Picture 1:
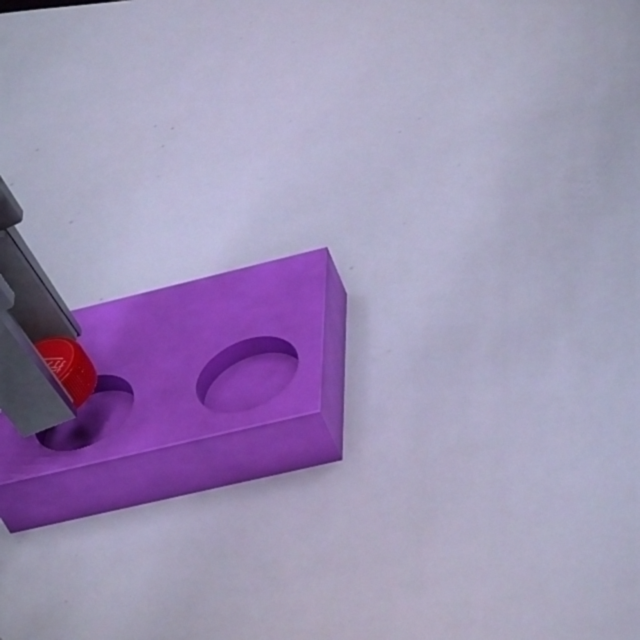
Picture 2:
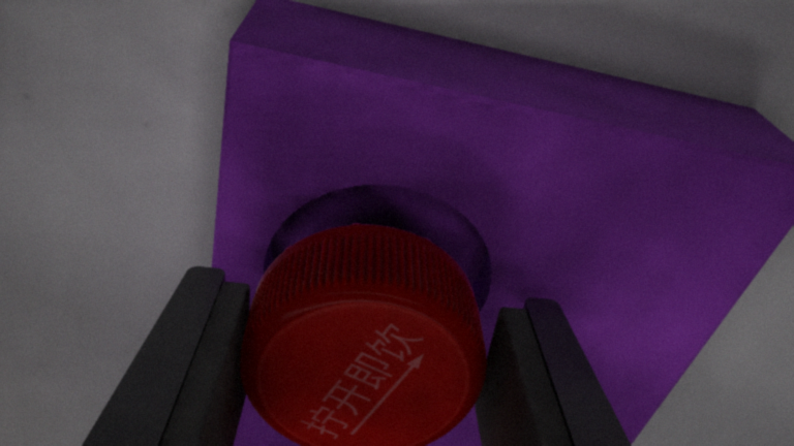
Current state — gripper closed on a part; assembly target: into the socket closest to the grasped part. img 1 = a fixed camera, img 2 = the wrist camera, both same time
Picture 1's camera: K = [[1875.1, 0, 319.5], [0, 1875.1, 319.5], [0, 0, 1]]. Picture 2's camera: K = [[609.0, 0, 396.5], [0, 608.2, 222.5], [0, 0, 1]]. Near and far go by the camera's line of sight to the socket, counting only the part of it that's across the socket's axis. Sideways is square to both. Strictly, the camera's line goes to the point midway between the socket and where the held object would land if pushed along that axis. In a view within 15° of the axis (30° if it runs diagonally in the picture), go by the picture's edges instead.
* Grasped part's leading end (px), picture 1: [56, 393]
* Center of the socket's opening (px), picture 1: [84, 412]
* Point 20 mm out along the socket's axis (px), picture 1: [59, 368]
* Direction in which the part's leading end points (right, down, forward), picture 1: [0.37, 0.72, 0.59]
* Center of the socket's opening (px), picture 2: [378, 281]
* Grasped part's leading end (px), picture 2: [365, 315]
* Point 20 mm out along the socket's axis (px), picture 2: [375, 382]
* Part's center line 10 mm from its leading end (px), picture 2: [364, 369]
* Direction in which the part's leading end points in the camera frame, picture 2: [-0.02, -0.52, 0.85]
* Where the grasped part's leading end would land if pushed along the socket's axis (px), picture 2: [368, 259]
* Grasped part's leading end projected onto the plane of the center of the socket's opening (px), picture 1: [72, 419]

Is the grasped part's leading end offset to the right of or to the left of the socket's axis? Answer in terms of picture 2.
Left

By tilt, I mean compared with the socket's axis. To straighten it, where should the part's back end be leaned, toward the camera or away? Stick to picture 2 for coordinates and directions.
It should be leaned away from the camera.

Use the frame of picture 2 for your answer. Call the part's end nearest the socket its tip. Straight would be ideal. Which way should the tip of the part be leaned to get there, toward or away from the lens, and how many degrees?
Toward the lens, 3°

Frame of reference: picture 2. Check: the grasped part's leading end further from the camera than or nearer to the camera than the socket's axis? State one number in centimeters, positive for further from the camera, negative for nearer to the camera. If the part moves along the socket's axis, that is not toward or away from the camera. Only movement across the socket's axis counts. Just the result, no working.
-0.4
